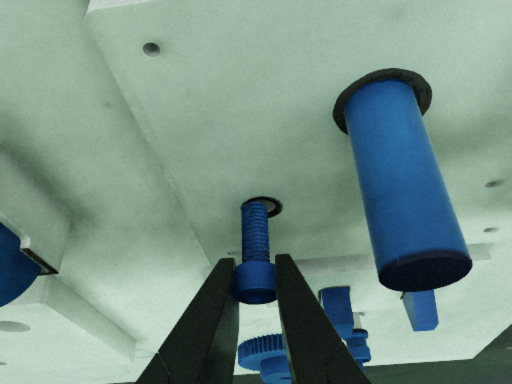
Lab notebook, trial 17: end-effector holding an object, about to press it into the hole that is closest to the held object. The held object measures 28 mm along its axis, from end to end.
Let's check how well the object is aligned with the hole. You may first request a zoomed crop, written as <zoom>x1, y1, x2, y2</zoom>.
<zoom>180, 170, 320, 310</zoom>
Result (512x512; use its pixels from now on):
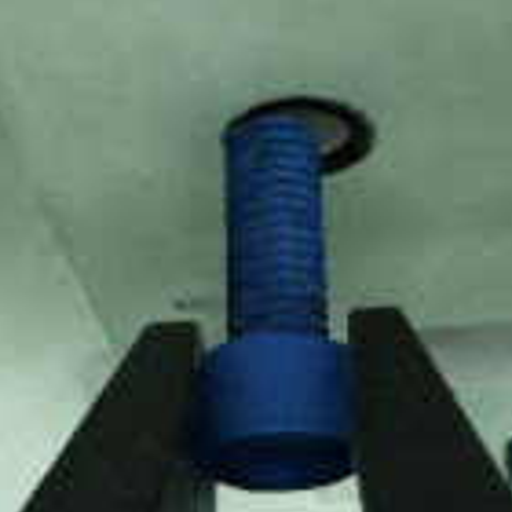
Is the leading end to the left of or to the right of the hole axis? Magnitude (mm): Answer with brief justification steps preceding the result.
Leading end at [271, 141], hole at [298, 139]
Gap along the axis ≈ 1.2 mm
Pushed straight in, it lands at [271, 129]
Its miss has a component of 27.0 px to the left
Scale that way ≈ 11.97 px/mm
Offset = 27.0 / 11.97 = 2.3 mm
Answer: 2.3 mm left
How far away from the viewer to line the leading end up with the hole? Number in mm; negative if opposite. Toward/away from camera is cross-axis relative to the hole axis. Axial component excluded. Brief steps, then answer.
Leading end at [271, 141], hole at [298, 139]
Gap along the axis ≈ 1.2 mm
Pushed straight in, it lands at [271, 129]
Its miss has a component of 11.3 px toward the viewer
Scale that way ≈ 6.45 px/mm
Offset = 11.3 / 6.45 = 1.8 mm
Answer: 1.8
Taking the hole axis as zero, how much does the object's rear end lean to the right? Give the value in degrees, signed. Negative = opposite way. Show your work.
Leading end at [271, 141]
20 mm back along its center line: [279, 365]
If it were straight, that would be at [280, 365]
The difference has a component of 1.6 px to the left
At about 13.23 px/mm, that's 1.6 / 13.23 = 0.1 mm
Its rear end leans asin(0.1 / 20) = 0° that way
Answer: 0
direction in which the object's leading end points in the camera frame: [-0.03, -0.82, 0.57]
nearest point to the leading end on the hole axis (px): [299, 151]
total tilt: 0°
